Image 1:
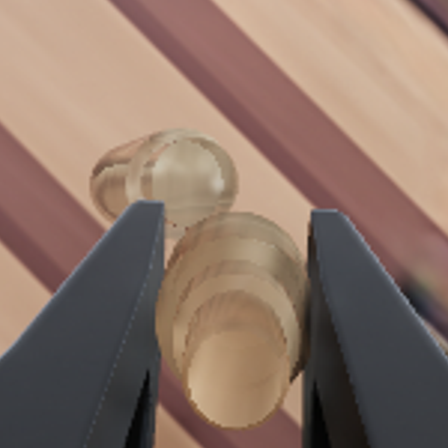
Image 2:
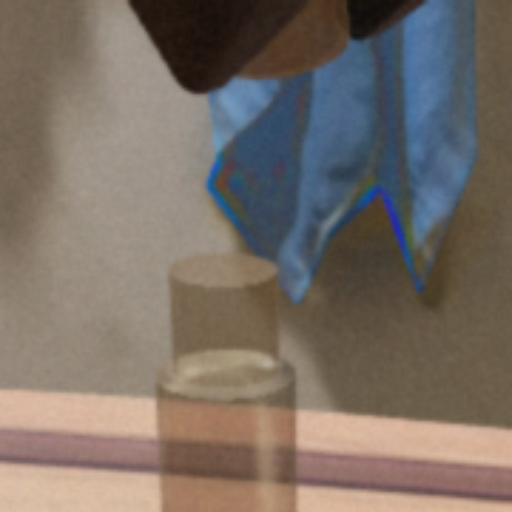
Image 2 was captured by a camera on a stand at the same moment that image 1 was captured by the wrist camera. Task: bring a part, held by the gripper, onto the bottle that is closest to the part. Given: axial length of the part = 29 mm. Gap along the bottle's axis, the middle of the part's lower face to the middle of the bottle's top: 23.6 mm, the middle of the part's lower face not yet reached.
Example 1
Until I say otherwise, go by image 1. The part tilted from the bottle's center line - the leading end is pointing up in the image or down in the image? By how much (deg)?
9 degrees up
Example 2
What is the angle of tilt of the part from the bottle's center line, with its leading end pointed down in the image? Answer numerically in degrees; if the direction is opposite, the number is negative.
-9
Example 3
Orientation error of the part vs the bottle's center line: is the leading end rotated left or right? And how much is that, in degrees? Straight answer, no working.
11 degrees right
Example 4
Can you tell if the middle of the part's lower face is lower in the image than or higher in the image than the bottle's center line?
lower
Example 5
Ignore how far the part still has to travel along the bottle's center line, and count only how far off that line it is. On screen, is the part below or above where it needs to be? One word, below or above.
below
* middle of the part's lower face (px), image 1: (236, 284)
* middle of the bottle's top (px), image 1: (195, 182)
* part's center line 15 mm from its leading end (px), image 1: (235, 326)
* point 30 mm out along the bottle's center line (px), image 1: (246, 180)
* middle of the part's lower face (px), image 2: (271, 43)
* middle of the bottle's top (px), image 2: (223, 269)
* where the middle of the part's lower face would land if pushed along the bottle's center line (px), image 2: (276, 297)
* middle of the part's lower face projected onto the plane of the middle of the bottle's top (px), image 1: (196, 269)
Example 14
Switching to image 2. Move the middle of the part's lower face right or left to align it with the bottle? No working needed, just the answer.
left
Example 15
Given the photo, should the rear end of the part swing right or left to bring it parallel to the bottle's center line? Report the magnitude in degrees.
6 degrees right
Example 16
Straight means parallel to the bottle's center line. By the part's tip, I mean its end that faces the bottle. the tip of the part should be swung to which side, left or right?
left
